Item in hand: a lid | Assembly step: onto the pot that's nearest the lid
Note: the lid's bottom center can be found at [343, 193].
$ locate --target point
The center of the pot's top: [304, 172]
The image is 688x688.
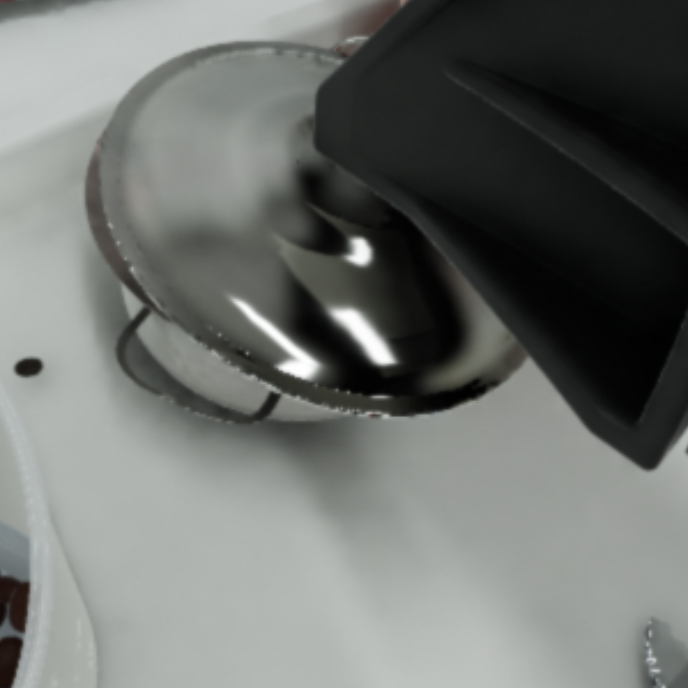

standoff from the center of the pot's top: 15.2 mm
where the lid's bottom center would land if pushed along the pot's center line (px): [334, 245]

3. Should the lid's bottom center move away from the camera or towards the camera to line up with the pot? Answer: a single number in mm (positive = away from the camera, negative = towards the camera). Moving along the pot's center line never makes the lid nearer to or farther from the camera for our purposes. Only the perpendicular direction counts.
20.3

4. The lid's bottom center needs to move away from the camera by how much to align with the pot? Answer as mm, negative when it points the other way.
20.3

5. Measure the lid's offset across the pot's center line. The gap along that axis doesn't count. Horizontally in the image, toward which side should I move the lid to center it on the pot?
The left.
